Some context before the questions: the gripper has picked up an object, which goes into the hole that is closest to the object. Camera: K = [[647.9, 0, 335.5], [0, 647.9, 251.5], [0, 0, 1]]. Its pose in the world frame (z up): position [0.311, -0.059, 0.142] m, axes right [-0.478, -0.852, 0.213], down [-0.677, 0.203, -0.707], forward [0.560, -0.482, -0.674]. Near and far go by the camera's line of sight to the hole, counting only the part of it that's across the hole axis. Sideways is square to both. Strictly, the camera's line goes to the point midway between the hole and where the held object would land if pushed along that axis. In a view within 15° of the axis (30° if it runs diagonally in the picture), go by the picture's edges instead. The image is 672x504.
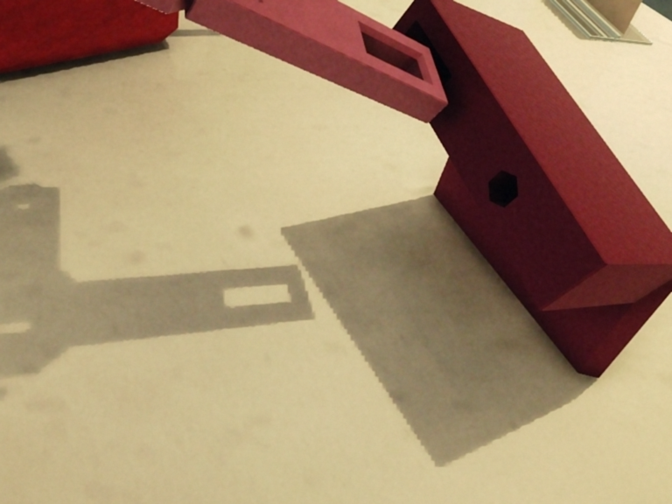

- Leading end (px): (428, 85)
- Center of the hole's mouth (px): (422, 59)
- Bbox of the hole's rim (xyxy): [395, 19, 452, 101]
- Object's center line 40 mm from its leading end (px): (294, 21)
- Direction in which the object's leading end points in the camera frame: [0.80, 0.20, 0.56]
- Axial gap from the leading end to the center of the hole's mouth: 3.7 mm
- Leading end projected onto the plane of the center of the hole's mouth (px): (438, 88)
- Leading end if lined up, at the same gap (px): (413, 56)
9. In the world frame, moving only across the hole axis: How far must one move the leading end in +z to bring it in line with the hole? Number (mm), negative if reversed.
2.6
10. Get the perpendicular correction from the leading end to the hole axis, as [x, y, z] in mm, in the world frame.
[9.5, -0.8, 2.6]
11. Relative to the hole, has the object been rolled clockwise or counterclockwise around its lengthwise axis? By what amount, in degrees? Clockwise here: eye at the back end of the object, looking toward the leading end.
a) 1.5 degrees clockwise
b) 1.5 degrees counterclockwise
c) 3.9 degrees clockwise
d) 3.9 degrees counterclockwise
c
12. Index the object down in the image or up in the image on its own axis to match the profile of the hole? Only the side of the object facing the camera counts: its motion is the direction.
Up
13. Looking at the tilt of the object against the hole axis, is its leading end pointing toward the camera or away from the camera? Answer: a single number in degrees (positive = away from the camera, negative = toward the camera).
-10.6
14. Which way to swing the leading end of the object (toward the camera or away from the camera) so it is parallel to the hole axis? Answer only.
Away
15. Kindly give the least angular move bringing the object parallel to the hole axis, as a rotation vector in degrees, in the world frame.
[-4, -4, 12]
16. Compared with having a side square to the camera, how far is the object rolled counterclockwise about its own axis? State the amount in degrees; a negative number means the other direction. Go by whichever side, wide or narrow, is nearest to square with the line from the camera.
-30.5
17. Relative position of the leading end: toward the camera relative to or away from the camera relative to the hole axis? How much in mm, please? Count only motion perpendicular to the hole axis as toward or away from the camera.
Toward, 8.1 mm
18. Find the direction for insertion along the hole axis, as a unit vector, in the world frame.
[0.01, -0.95, -0.30]
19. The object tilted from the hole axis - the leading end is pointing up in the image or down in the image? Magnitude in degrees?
Down, 7.6 degrees
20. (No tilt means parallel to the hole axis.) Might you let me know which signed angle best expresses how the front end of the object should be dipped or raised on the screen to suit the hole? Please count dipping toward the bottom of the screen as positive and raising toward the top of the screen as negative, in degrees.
-7.6°
